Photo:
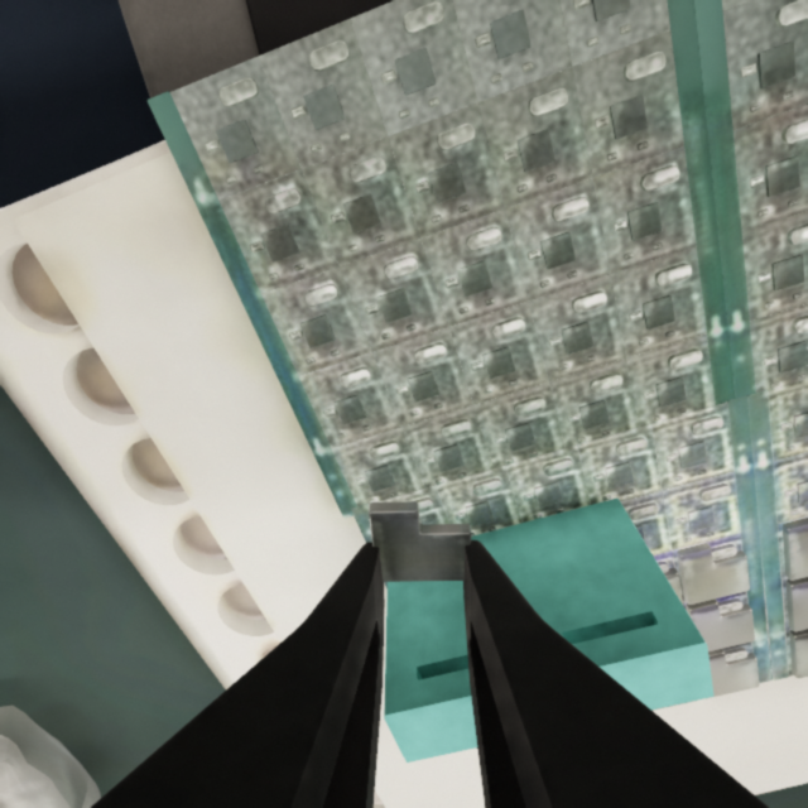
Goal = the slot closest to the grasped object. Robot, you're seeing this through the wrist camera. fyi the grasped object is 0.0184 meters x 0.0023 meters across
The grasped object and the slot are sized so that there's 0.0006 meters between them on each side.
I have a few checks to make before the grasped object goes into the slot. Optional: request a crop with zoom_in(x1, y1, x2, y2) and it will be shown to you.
zoom_in(300, 460, 580, 740)
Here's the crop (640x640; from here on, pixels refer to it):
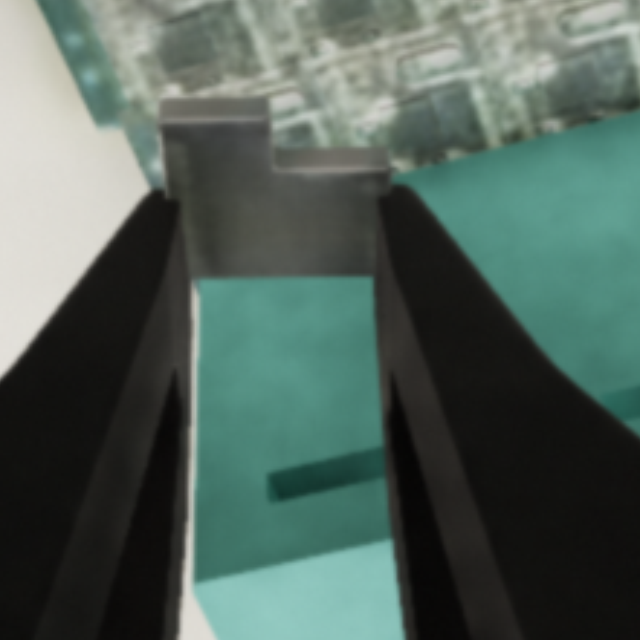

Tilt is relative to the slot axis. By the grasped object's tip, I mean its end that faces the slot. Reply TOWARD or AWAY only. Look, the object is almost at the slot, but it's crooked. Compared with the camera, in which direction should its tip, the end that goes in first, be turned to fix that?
TOWARD

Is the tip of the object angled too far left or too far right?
Too far left

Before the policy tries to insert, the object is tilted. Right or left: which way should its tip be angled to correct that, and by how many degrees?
Right, 12 degrees

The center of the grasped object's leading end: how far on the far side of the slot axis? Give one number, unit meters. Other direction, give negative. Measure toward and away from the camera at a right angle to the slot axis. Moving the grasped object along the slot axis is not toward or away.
-0.0017

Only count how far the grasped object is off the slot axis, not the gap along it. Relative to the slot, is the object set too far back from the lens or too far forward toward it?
Too far forward toward the lens, 1.7 mm.

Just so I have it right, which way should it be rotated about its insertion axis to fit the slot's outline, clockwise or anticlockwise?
Anticlockwise

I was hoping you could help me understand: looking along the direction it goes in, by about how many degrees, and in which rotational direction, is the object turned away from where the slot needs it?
4° clockwise

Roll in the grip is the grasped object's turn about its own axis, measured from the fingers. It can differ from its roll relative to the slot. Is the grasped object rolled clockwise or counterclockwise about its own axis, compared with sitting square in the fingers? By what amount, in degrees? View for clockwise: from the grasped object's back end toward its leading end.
0 deg

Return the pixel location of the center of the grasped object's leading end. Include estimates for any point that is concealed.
(282, 268)

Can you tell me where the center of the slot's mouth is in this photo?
(364, 465)

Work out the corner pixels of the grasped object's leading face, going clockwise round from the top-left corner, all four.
(177, 259), (387, 255), (389, 278), (175, 281)

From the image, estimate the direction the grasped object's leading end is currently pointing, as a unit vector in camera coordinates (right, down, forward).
[0.05, 0.80, 0.59]

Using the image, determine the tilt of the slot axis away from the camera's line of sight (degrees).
41

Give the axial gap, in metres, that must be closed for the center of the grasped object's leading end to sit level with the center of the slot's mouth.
0.0276 m

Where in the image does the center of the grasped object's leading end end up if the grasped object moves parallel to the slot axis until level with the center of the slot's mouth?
(367, 480)
